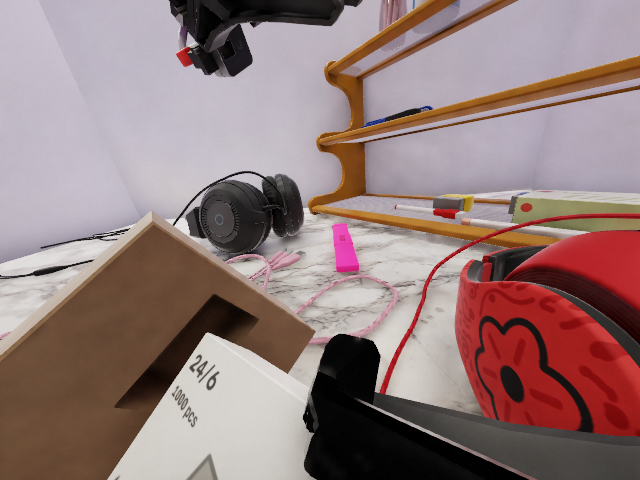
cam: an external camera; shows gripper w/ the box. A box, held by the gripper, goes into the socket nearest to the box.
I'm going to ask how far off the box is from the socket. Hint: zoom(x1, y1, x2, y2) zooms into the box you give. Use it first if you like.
zoom(0, 160, 320, 480)
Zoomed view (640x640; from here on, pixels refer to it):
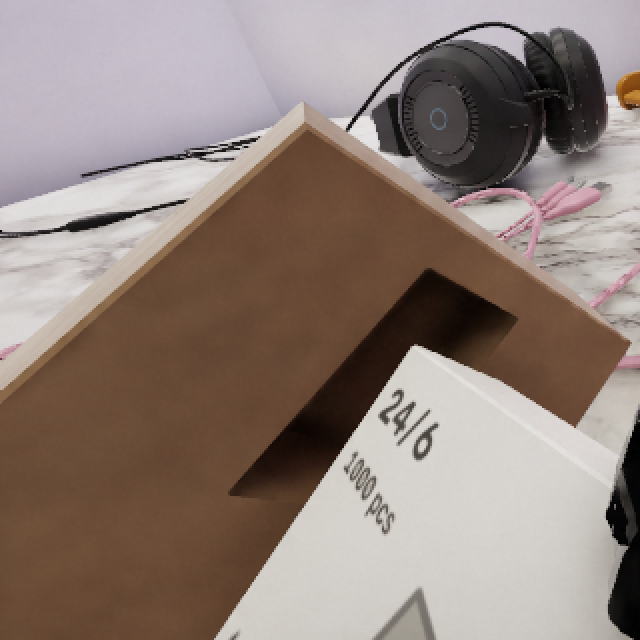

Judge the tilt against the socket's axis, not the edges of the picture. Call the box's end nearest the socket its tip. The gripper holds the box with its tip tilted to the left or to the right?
The tip is tilted to the left.

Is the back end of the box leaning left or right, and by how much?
Right, 12.2°

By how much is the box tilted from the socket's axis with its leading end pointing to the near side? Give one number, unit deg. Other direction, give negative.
-10.1

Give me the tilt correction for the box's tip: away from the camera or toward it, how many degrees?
Toward the camera, 10.1°

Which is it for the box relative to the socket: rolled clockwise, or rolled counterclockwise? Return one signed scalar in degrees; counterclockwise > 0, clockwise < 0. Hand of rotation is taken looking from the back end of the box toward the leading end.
-0.8
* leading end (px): [382, 493]
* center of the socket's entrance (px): [398, 391]
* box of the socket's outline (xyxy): [225, 266, 519, 511]
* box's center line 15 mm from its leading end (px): [439, 575]
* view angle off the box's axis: 38.3°
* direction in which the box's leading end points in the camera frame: [-0.77, 0.00, 0.64]
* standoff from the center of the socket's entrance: 15.1 mm
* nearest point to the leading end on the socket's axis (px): [420, 468]
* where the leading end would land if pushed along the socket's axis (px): [366, 408]
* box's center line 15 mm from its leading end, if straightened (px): [408, 628]
